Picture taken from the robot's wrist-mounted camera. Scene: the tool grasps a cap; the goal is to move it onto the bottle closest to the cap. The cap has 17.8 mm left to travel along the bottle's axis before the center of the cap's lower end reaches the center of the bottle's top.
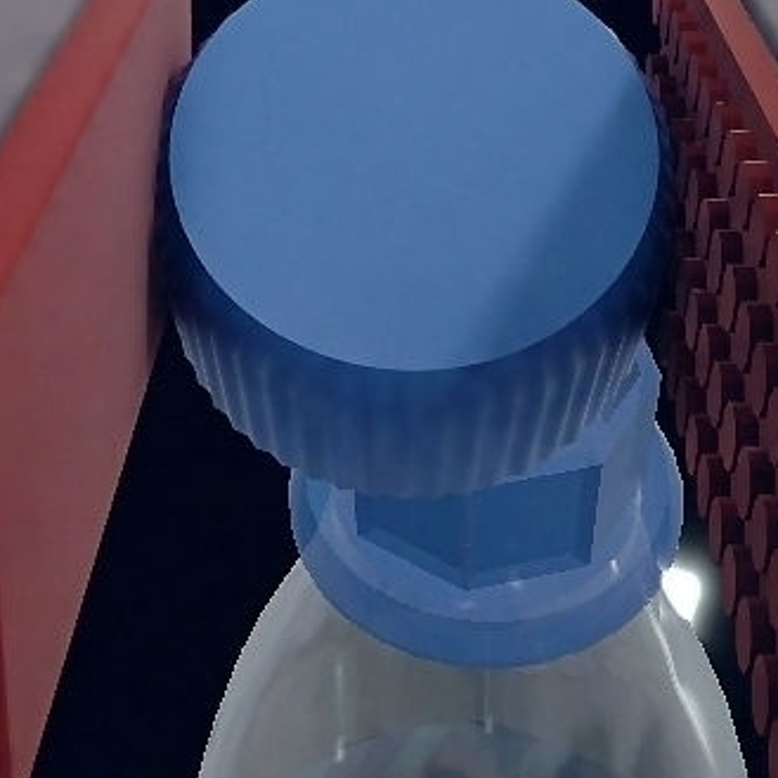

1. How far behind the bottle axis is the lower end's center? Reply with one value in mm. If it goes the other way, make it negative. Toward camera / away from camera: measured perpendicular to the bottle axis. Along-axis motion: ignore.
-8.9

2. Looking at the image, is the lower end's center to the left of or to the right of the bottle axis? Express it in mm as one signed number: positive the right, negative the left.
-5.7

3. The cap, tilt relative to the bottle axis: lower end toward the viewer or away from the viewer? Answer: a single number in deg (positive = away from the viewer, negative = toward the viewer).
19

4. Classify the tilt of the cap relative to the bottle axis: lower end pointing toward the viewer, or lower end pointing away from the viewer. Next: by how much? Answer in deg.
away, 19 deg

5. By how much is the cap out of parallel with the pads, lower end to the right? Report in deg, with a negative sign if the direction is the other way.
1

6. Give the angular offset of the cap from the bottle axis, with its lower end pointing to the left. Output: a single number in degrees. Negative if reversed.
1

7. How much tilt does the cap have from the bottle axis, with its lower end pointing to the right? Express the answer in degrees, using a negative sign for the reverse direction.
-1
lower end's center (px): [410, 271]
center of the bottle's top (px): [491, 356]
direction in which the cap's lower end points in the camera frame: [0.01, 0.44, 0.90]
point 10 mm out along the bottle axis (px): [495, 261]
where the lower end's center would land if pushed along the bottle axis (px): [411, 447]
